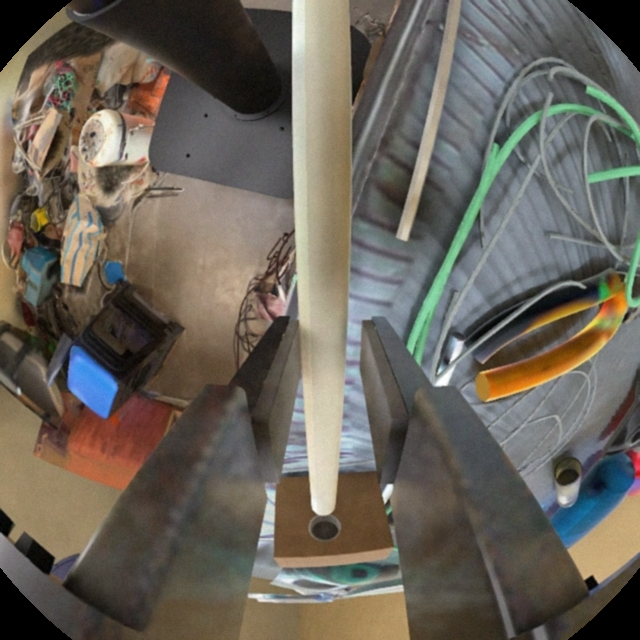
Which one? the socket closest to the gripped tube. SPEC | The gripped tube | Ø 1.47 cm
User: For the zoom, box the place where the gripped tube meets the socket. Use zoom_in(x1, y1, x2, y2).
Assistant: zoom_in(270, 460, 390, 580)
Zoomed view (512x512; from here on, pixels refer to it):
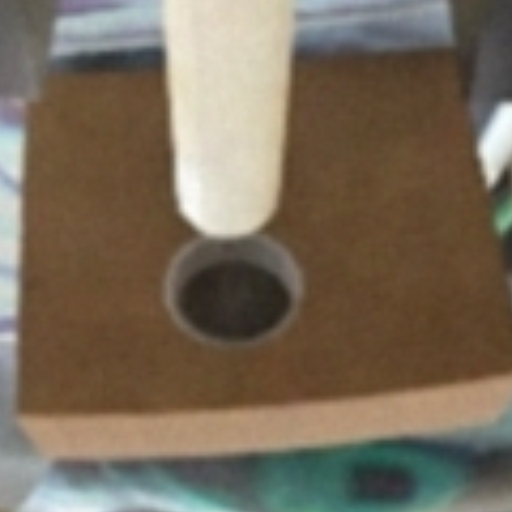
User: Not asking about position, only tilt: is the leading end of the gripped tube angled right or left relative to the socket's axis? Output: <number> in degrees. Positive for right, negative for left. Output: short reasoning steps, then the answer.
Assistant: Leading end at [228, 195]
50 mm back along its center line: [228, 36]
If it were straight, that would be at [221, 25]
The difference has a component of 6.7 px right
At about 8.51 px/mm, that's 6.7 / 8.51 = 0.8 mm
Its tail end leans asin(0.8 / 50) = 1° that way, so its leading end points left
=> -1
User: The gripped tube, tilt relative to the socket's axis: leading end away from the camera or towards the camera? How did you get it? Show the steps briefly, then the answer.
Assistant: Leading end at [228, 195]
50 mm back along its center line: [228, 36]
If it were straight, that would be at [221, 25]
The difference has a component of 10.8 px towards the camera
At about 6.83 px/mm, that's 10.8 / 6.83 = 1.6 mm
Its tail end leans asin(1.6 / 50) = 2° that way, so its leading end points away from the camera
=> away
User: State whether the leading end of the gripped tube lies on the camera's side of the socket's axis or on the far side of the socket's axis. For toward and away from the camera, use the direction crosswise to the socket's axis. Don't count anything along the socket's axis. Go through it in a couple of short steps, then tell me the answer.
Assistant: Leading end at [228, 195], socket at [233, 287]
Gap along the axis ≈ 26.6 mm
Pushed straight in, it lands at [230, 257]
Its miss has a component of 30.1 px away from the camera
Scale that way ≈ 5.18 px/mm
Offset = 30.1 / 5.18 = 5.8 mm
=> far side
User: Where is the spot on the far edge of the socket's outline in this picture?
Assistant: [231, 234]
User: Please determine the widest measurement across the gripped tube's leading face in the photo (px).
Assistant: 101 px
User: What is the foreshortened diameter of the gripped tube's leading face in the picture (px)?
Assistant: 85 px
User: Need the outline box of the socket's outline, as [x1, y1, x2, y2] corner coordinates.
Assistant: [170, 235, 296, 341]
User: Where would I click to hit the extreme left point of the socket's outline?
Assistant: [169, 289]
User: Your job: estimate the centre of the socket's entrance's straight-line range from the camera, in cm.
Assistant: 21.3 cm
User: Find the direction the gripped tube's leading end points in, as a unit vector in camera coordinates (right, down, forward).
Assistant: [0.01, 0.88, 0.48]
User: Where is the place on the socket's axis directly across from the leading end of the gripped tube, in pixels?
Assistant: [231, 229]
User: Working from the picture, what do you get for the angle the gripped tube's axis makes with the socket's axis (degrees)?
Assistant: 2°
